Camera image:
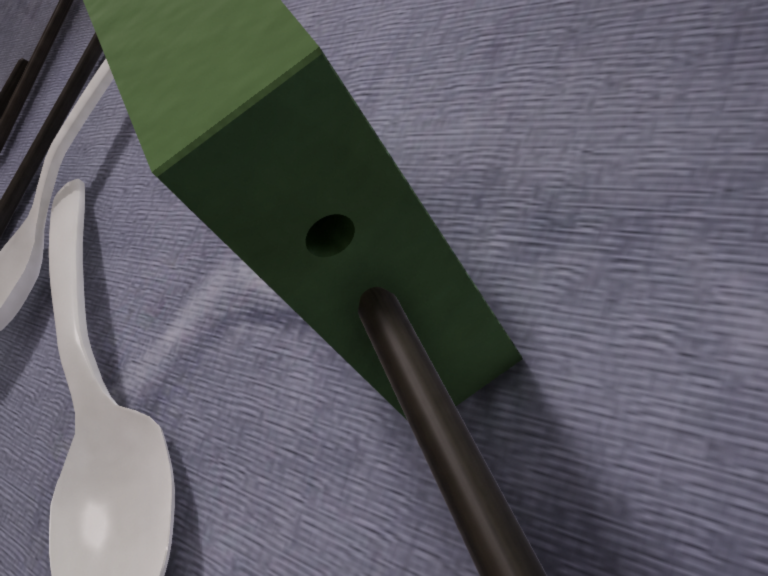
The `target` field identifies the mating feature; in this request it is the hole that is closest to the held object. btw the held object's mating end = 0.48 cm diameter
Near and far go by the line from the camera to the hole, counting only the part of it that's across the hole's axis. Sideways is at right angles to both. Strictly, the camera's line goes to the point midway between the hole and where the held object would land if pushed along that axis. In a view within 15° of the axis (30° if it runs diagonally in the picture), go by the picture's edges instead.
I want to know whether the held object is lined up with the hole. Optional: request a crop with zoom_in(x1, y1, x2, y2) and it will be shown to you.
zoom_in(210, 180, 570, 540)
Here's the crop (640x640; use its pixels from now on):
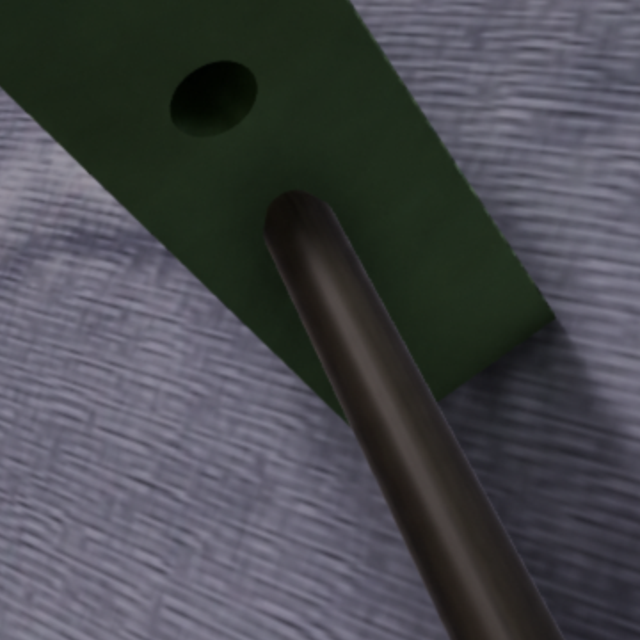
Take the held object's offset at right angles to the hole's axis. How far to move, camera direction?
2.6 mm toward the camera.
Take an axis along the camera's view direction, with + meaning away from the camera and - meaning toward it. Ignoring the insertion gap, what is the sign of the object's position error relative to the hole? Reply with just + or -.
+
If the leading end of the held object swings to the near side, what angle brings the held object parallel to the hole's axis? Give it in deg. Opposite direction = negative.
2
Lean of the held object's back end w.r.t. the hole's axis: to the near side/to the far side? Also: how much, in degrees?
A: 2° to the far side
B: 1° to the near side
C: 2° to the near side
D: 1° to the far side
C
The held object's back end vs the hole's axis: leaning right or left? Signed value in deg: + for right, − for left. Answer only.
-4
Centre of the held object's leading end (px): (290, 209)
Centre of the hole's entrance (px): (214, 99)
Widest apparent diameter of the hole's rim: 94 px
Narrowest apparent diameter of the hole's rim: 69 px
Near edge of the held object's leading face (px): (276, 187)
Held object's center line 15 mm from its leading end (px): (382, 392)
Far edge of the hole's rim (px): (231, 128)
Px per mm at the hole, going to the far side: 11.5
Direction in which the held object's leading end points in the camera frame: [-0.34, -0.64, 0.69]
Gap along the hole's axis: 9.1 mm
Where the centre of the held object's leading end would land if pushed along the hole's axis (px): (234, 120)
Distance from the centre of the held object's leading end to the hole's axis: 2.6 mm
